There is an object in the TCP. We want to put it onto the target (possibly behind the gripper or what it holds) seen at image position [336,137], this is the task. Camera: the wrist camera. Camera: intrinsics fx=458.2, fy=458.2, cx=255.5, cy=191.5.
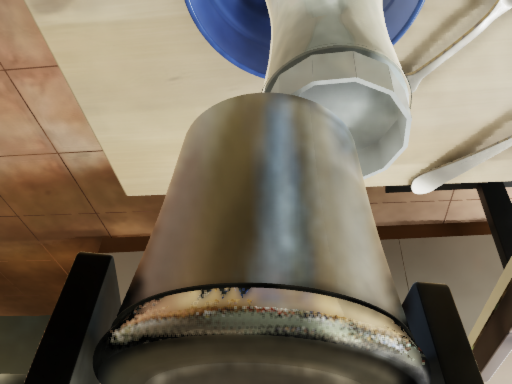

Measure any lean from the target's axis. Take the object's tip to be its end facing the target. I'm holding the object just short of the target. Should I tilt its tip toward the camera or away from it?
Away from the camera.

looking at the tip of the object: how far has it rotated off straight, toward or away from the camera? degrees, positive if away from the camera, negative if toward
-1.5°

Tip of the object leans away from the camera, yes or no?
No

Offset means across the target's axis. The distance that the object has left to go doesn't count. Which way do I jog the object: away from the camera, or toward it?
away

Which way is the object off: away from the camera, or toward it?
toward

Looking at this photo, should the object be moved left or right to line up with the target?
It should be moved right.

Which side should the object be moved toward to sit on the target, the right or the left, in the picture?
right

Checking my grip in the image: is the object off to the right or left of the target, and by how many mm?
Left, 19.6 mm
